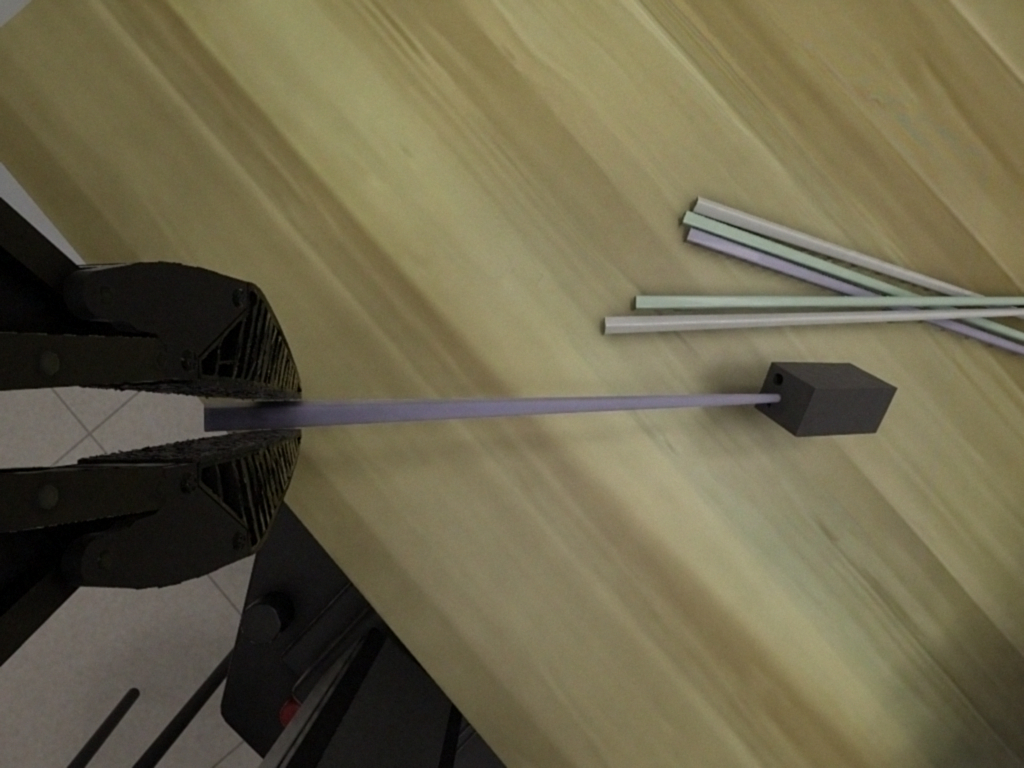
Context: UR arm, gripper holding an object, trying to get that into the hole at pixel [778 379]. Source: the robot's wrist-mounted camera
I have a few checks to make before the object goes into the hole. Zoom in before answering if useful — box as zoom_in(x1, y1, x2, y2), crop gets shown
zoom_in(720, 340, 820, 440)
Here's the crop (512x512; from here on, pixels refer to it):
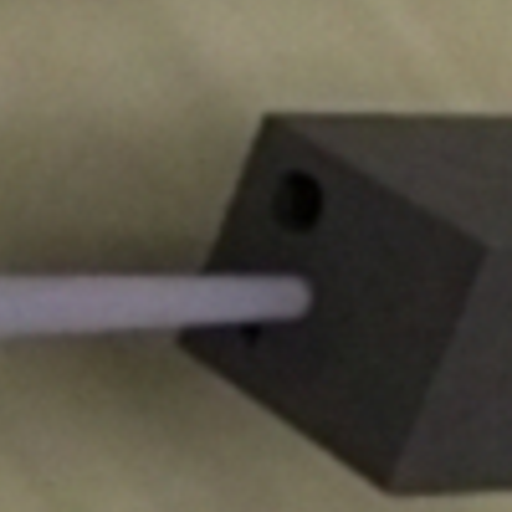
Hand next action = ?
Swing the object's back end 3° away from the viewer, pivoting on its leading end. Move the object 9 mm toward the top of the picture. Then slide it straight in.
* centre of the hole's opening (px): [297, 202]
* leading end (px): [296, 296]
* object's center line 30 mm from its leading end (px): [55, 304]
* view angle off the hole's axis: 44°
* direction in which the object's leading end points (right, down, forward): [0.90, -0.01, 0.44]
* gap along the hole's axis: 0 mm
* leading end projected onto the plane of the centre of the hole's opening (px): [298, 296]
